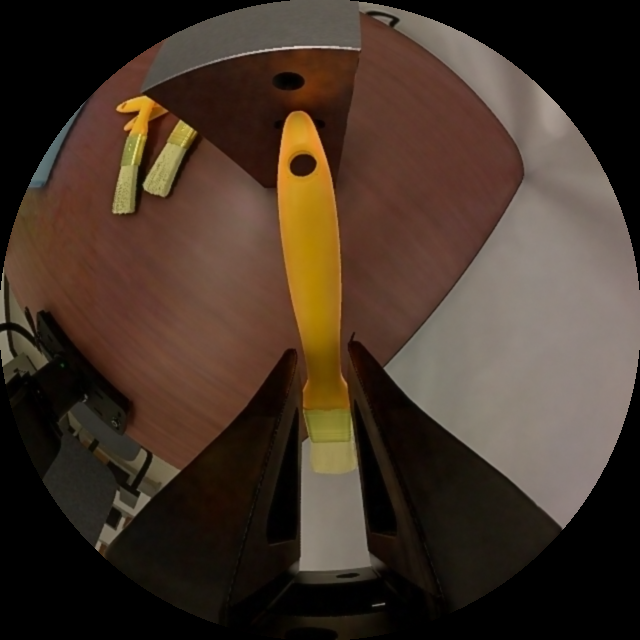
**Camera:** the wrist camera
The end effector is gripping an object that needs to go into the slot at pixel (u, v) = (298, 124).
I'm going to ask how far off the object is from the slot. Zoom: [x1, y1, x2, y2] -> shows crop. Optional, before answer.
[110, 80, 370, 340]
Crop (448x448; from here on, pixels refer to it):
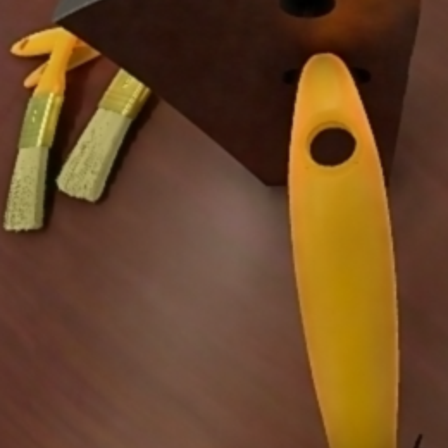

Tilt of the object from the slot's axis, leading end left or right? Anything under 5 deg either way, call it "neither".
Left

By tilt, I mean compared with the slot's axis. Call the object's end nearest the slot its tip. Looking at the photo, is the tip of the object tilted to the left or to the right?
To the left.

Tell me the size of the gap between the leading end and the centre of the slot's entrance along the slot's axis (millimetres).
1.8 mm

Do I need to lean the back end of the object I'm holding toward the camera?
Yes.

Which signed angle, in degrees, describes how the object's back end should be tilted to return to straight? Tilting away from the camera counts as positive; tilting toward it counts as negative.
-7.3°

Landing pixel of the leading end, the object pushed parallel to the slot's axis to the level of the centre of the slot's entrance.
x=323, y=47

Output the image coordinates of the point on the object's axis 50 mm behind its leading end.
x=351, y=337

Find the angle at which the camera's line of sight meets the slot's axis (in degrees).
58.6 deg

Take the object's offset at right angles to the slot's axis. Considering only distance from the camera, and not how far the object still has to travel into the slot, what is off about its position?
It is too close to the camera

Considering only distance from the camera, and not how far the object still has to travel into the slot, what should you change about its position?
Move it farther from the camera

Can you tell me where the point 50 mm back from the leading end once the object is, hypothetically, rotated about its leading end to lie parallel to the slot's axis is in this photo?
x=304, y=348

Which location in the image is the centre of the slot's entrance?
x=325, y=76

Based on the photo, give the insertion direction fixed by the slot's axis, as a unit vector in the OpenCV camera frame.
[0.05, -0.94, -0.32]

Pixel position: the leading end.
x=322, y=55

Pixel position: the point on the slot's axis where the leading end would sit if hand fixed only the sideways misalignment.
x=324, y=83

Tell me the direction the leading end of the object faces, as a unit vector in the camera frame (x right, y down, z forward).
[-0.09, -0.88, -0.46]
